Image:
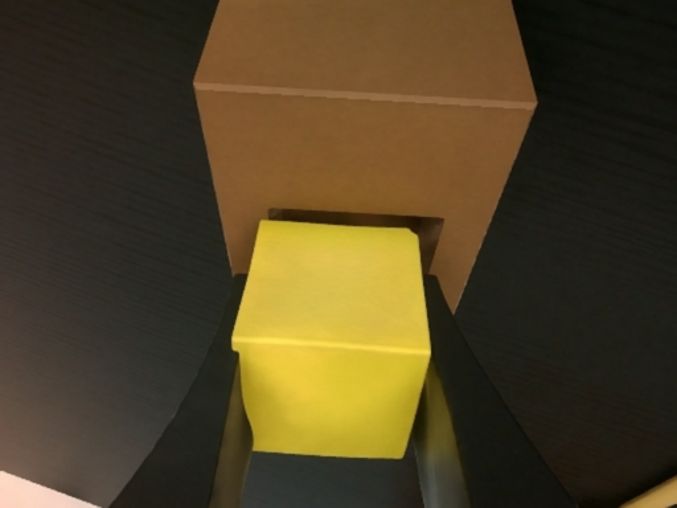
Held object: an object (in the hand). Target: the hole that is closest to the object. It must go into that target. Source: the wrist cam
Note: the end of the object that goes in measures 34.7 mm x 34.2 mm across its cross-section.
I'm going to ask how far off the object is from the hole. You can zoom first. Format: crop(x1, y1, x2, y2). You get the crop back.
crop(120, 138, 490, 508)
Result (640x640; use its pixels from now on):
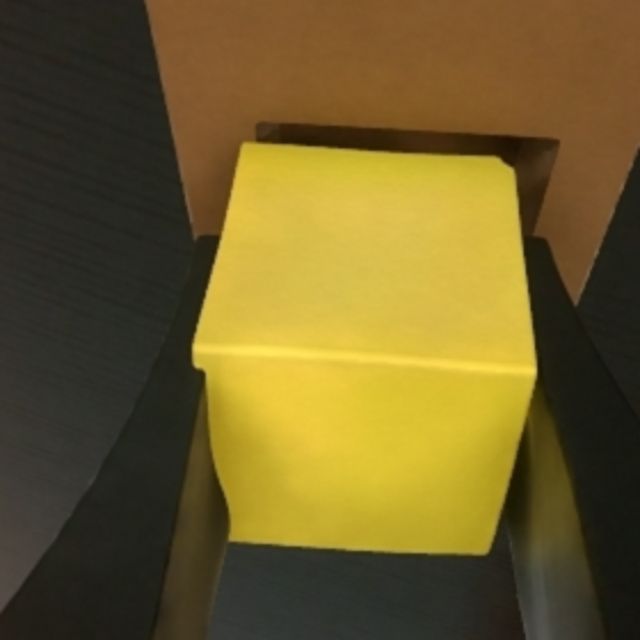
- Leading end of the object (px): (369, 248)
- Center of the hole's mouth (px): (398, 218)
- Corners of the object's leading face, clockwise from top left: (240, 138), (513, 154), (479, 341), (246, 329)
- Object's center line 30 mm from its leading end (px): (364, 426)
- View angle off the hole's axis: 54 deg
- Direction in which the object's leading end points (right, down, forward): [0.01, -0.63, 0.78]
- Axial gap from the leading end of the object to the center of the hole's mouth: 0.50 cm
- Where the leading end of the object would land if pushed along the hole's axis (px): (371, 219)
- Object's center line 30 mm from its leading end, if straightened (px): (356, 460)
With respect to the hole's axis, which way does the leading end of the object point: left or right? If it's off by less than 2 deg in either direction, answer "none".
none
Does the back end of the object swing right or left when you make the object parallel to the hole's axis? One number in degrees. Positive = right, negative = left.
-1
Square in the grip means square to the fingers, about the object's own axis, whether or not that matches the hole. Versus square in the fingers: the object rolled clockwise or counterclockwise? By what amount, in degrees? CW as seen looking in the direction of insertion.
0 deg
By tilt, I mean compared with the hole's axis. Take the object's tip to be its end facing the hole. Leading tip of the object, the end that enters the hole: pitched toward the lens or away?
Away
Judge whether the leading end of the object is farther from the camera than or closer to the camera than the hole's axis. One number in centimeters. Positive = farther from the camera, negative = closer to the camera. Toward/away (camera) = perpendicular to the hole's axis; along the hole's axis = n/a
0.04
